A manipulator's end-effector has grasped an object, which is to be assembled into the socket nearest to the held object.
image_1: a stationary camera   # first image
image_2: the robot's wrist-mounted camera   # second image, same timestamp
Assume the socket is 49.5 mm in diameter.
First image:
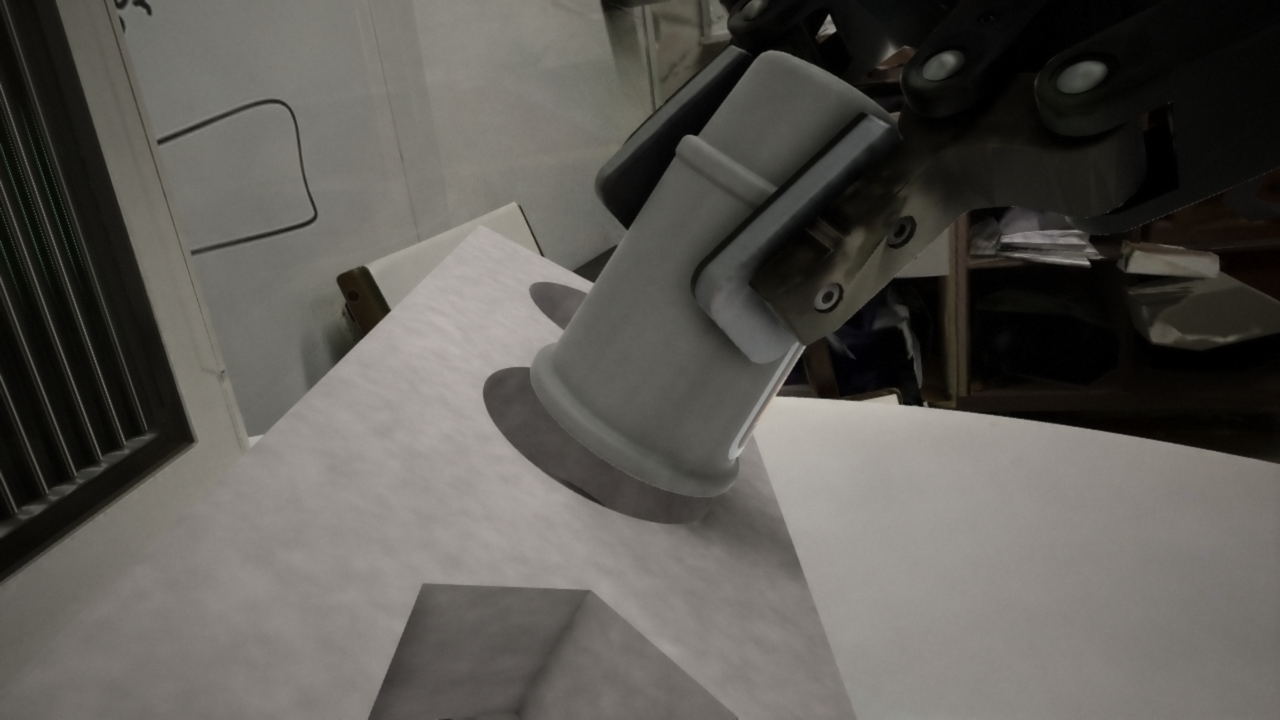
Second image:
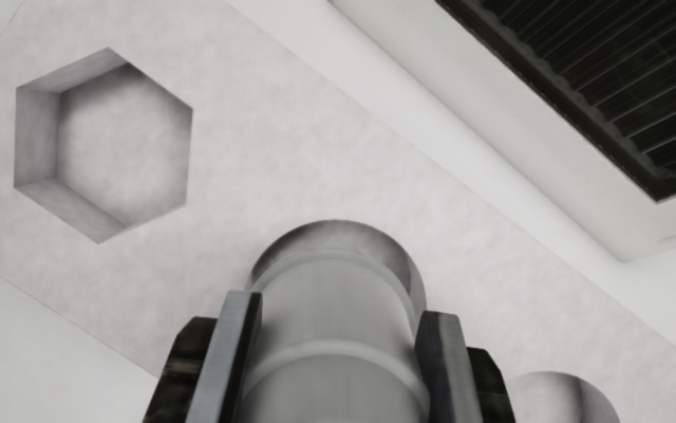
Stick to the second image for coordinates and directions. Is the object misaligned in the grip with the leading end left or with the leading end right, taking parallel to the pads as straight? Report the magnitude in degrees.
0°
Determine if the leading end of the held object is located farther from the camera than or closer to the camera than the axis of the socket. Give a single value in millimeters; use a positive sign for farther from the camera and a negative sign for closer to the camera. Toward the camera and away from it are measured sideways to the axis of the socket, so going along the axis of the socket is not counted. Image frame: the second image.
3.0
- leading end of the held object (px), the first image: (631, 423)
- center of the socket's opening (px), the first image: (601, 438)
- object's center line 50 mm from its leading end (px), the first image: (769, 194)
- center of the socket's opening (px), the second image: (335, 310)
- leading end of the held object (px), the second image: (328, 329)
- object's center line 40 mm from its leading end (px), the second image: (331, 408)
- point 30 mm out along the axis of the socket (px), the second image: (340, 357)
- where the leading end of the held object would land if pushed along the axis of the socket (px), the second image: (327, 322)
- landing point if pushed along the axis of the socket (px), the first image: (618, 445)
